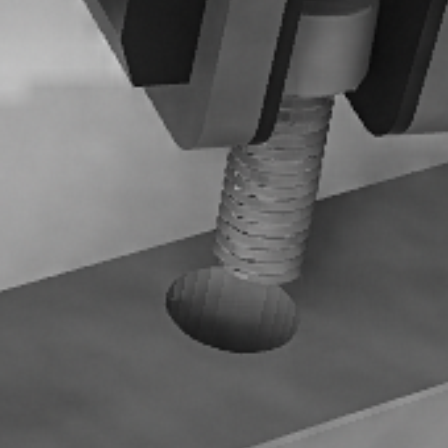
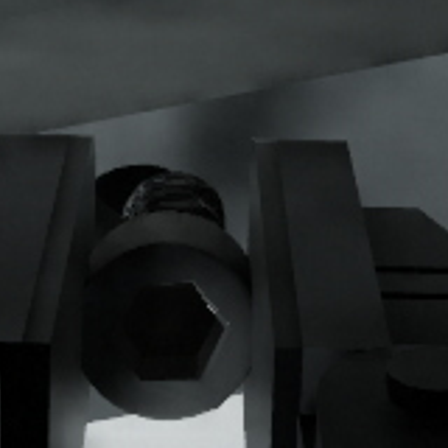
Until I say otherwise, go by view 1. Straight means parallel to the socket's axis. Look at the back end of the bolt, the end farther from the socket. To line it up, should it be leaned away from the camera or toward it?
Toward it
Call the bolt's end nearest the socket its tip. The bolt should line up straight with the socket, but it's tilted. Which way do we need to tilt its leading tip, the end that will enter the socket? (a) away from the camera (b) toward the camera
a
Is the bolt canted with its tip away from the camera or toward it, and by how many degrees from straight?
Tip toward the camera, 5.9°
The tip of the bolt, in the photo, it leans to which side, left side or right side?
right
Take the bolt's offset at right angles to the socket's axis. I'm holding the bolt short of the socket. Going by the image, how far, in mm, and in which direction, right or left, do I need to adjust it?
1 mm, left
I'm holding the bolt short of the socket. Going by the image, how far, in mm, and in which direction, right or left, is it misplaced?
1 mm, right
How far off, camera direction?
4 mm too far from the camera.
